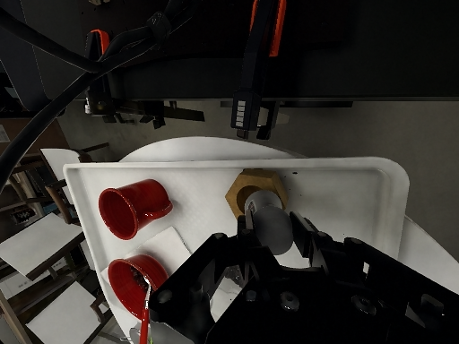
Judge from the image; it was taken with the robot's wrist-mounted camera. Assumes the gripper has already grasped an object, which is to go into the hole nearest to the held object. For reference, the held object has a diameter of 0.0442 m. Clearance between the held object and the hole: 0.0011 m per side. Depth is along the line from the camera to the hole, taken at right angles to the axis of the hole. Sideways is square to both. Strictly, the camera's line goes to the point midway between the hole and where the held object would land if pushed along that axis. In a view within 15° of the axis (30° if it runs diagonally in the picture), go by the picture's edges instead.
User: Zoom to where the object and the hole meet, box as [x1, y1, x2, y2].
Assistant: [190, 140, 320, 270]
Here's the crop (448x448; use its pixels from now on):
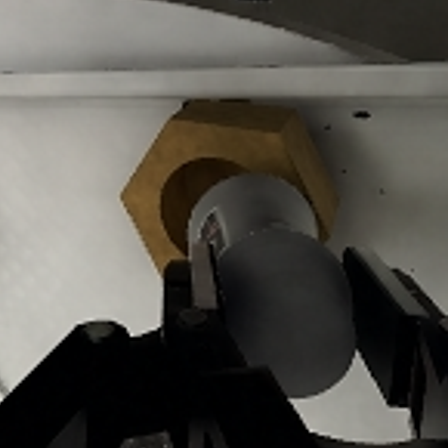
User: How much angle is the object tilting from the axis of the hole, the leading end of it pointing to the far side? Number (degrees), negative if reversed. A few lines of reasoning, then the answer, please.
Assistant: Leading end at (251, 234)
50 mm back along its center line: (280, 306)
If it were straight, that would be at (208, 314)
The difference has a component of 38.8 px to the near side
At about 3.06 px/mm, that's 38.8 / 3.06 = 12.7 mm
Its rear end leans asin(12.7 / 50) = 15° that way, so its leading end points to the far side
=> 15
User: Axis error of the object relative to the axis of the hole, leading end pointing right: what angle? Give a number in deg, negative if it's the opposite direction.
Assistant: -17
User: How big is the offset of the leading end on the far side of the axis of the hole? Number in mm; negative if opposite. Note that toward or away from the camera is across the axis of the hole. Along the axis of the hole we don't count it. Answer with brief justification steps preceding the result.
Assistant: Leading end at (251, 234), hole at (216, 215)
Gap along the axis ≈ 12.3 mm
Pushed straight in, it lands at (259, 219)
Its miss has a component of 19.6 px to the near side
Scale that way ≈ 2.36 px/mm
Offset = 19.6 / 2.36 = 8.3 mm
=> -8.3
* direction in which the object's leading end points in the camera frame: [0.04, -0.17, 0.98]
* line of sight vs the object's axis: 23°
